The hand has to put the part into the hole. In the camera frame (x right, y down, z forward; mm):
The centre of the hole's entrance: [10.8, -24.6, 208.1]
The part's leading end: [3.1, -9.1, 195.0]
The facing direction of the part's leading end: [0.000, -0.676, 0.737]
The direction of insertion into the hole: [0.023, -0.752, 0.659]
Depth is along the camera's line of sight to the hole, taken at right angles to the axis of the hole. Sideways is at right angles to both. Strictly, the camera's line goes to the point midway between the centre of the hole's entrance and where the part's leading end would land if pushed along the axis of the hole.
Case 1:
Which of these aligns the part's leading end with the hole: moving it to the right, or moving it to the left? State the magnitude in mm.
7.2 mm right
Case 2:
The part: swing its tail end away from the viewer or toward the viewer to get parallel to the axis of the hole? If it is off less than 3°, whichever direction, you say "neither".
away
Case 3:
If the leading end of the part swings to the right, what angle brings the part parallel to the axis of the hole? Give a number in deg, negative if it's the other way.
1
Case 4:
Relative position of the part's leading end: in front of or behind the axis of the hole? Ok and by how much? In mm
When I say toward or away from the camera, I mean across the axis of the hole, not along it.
0.2 mm behind
